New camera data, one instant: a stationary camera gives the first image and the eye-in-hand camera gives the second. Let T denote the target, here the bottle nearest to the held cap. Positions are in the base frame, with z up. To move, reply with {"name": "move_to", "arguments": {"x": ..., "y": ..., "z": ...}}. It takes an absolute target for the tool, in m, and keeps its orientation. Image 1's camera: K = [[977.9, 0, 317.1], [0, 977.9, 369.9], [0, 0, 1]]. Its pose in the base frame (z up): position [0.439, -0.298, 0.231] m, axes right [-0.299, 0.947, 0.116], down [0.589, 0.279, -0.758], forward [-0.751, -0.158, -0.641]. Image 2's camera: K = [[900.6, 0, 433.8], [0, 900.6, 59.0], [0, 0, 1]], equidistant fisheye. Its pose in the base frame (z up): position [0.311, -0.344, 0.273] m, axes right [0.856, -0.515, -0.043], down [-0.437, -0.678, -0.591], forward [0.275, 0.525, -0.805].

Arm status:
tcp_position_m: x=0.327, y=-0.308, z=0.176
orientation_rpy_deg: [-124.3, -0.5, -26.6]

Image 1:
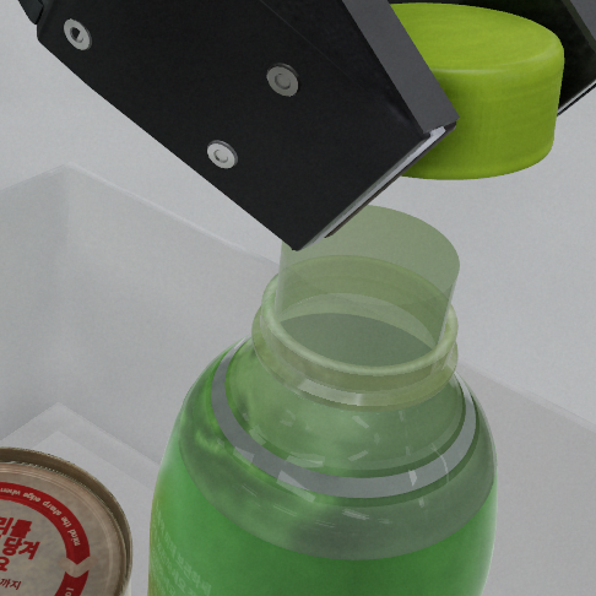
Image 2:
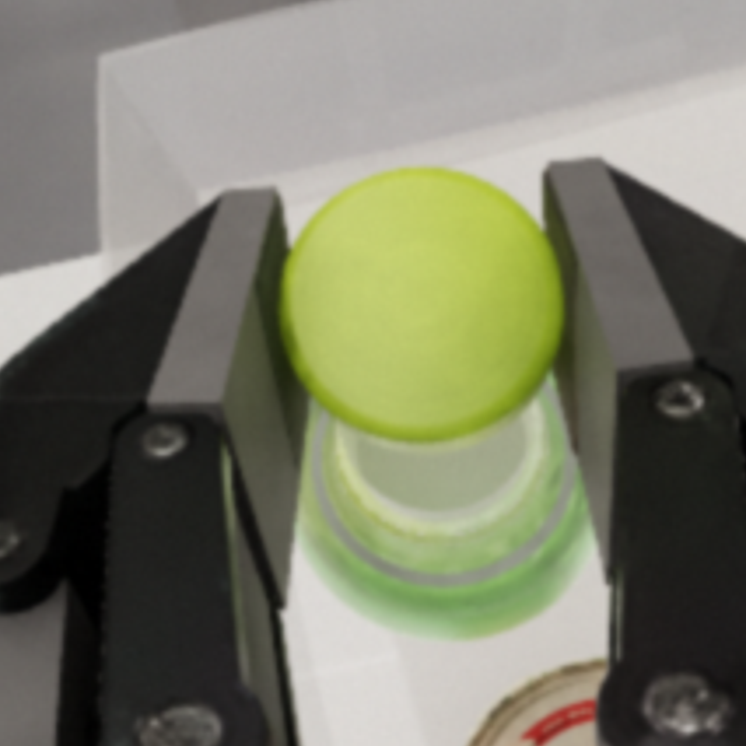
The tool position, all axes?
x=0.327, y=-0.308, z=0.176
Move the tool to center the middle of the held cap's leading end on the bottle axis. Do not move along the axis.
{"name": "move_to", "arguments": {"x": 0.324, "y": -0.313, "z": 0.176}}
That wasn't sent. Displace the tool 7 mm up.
{"name": "move_to", "arguments": {"x": 0.327, "y": -0.308, "z": 0.183}}
